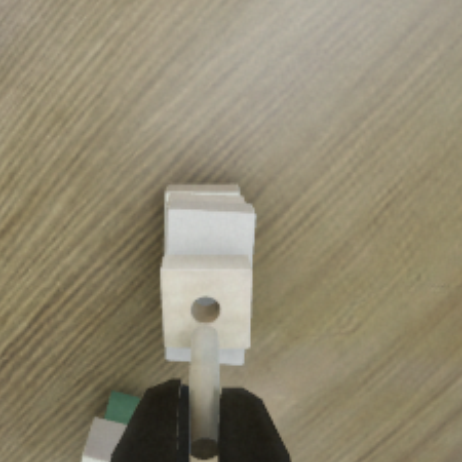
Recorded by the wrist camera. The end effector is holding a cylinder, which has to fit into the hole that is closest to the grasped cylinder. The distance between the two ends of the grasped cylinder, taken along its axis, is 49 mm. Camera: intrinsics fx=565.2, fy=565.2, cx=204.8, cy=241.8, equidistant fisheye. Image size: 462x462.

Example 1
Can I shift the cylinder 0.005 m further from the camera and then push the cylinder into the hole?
Not yet. That move goes the wrong way. Swing the cylinder's rear end 10° nearer to the camera, pivoting on its leading end. Shift the cylinder 0.005 m nearer to the camera. Then guide it straight in.
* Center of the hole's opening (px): (205, 310)
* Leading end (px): (204, 335)
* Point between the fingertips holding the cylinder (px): (204, 416)
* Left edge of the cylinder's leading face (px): (191, 335)
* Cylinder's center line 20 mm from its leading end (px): (204, 376)
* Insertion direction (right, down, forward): [0.01, -0.30, 0.95]
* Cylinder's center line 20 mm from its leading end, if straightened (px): (204, 367)
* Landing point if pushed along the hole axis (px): (205, 323)
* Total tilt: 10°
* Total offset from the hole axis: 0.005 m
